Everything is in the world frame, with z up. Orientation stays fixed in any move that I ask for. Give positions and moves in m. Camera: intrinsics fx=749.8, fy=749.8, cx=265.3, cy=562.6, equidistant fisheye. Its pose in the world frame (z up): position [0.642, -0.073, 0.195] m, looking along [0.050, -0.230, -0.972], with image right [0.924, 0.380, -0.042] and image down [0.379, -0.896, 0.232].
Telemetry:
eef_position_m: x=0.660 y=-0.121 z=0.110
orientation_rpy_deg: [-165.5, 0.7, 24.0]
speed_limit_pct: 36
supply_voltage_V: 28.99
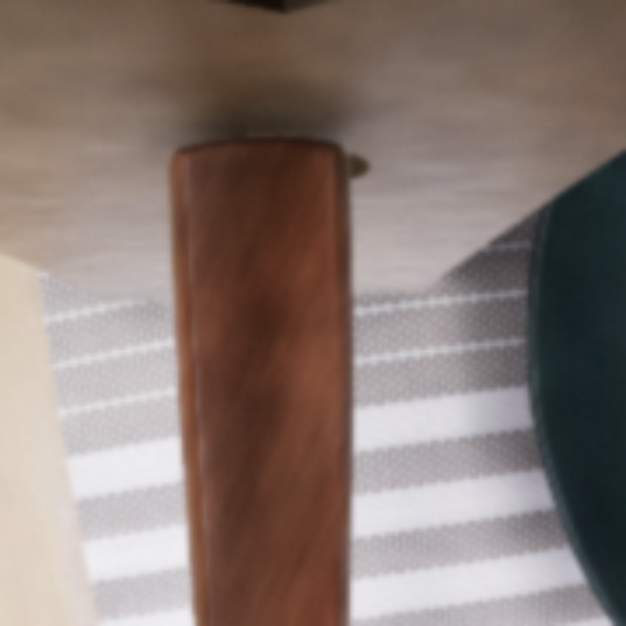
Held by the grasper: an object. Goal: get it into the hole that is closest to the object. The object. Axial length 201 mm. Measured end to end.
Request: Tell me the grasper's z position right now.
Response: 0.110 m
